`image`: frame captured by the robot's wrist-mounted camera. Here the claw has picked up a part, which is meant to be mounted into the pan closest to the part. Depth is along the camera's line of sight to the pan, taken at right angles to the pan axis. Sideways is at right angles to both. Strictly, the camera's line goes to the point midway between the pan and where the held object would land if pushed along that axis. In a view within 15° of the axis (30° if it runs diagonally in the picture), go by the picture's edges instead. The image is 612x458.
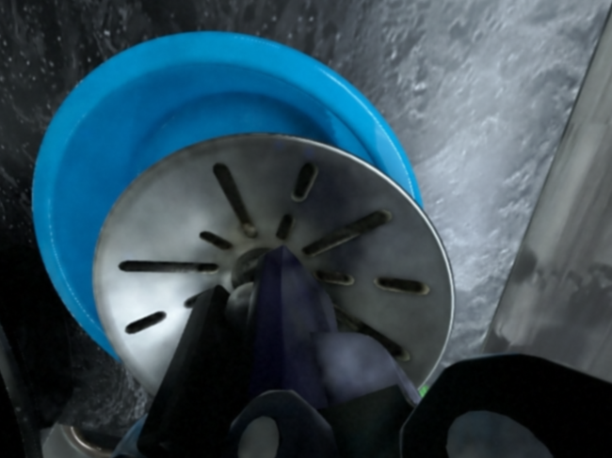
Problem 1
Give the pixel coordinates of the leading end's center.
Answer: (267, 278)
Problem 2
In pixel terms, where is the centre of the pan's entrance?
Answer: (209, 259)
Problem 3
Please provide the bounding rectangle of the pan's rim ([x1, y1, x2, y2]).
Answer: [49, 63, 400, 393]
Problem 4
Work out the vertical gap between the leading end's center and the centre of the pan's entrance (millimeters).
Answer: 2
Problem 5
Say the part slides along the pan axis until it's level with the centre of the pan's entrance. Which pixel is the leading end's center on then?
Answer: (267, 275)
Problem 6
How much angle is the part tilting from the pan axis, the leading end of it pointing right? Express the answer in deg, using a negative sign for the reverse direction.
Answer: -1
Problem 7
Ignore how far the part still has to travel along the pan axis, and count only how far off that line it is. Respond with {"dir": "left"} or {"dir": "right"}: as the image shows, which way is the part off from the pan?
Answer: {"dir": "right"}
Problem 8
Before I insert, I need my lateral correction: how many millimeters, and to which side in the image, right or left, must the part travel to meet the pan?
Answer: 18 mm, left
